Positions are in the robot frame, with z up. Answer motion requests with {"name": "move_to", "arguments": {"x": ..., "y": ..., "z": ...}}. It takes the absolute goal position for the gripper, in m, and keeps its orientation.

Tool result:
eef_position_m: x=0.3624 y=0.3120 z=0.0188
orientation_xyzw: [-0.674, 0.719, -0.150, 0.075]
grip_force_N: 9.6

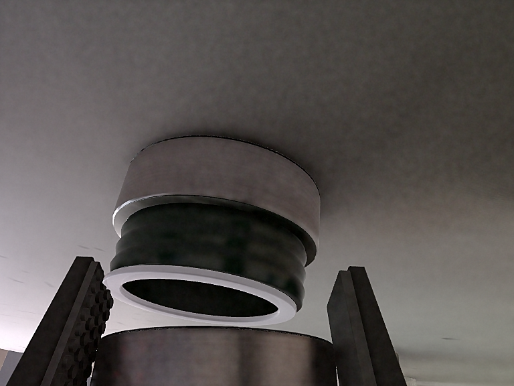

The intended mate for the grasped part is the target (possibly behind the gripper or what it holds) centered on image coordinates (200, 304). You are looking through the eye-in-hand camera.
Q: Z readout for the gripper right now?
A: 0.0188
